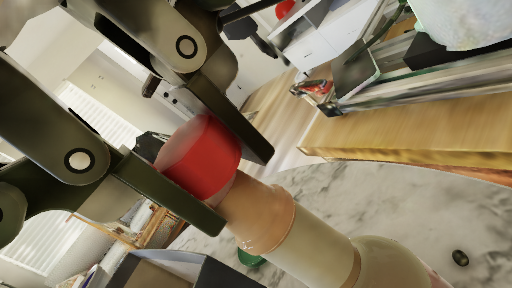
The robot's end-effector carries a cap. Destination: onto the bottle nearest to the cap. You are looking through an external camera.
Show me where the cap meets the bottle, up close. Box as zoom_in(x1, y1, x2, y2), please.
zoom_in(150, 110, 280, 240)
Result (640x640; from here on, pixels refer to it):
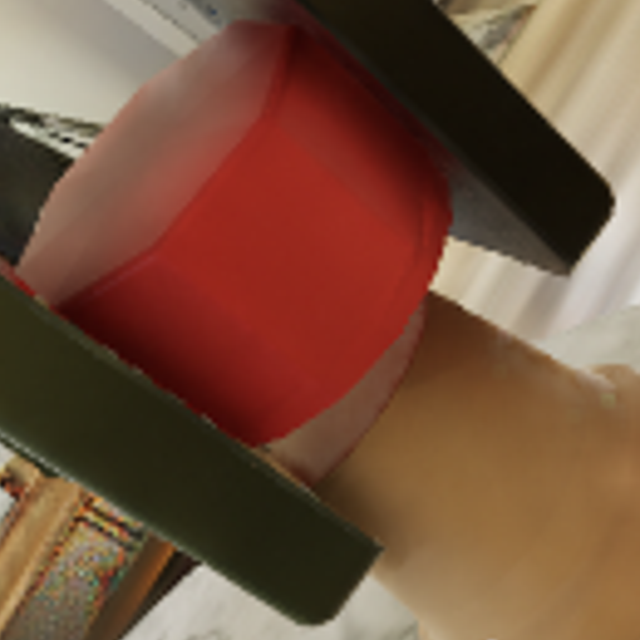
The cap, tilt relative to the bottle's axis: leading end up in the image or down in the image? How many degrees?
4° down
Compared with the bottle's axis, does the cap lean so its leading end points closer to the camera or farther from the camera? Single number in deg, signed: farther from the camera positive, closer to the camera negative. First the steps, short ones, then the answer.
If it were straight, the cap would be seen about 74° from end-on
It's seen about 63° from end-on
Its rear end leans 74 - 63 = 11° closer to the camera, so its leading end points farther from the camera
So: 11
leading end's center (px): (315, 296)
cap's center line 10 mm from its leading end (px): (207, 205)
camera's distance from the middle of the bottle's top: 9.3 cm
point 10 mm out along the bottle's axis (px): (225, 305)
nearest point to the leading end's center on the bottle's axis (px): (277, 340)
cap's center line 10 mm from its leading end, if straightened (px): (193, 210)
